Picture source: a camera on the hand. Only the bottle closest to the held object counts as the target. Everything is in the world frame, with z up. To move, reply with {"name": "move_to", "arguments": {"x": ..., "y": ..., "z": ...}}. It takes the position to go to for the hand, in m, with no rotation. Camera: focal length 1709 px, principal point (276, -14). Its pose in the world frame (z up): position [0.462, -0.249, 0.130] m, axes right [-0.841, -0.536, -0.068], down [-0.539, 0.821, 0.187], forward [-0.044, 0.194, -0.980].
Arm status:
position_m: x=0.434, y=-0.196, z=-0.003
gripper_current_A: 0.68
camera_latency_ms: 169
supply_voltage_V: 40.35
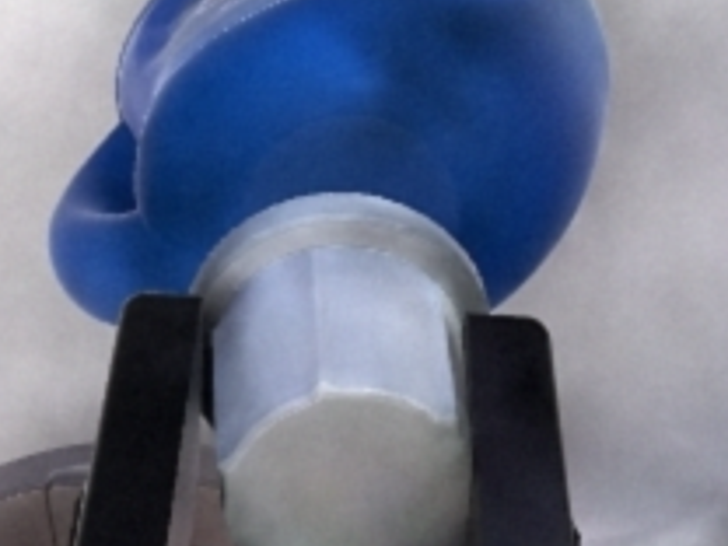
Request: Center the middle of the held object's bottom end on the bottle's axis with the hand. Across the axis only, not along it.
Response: {"name": "move_to", "arguments": {"x": 0.433, "y": -0.195, "z": -0.003}}
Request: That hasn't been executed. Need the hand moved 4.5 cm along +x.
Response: {"name": "move_to", "arguments": {"x": 0.479, "y": -0.196, "z": -0.003}}
